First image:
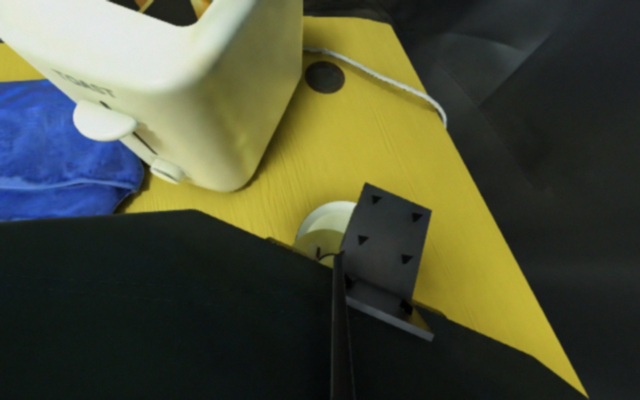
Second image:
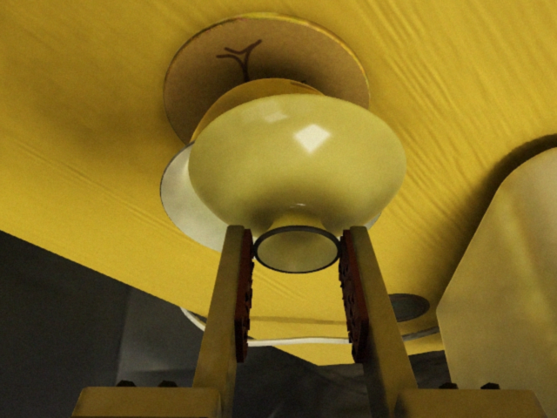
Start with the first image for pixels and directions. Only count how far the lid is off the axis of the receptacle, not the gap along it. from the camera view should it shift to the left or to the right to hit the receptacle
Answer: to the right
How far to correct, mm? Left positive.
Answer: -18.0 mm
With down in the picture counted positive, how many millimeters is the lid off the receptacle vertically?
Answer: 21.5 mm
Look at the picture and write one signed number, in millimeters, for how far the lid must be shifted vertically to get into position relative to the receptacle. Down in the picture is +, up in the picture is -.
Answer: -21.5 mm
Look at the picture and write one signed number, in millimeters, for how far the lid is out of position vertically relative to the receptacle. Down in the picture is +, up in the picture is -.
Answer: +21.5 mm
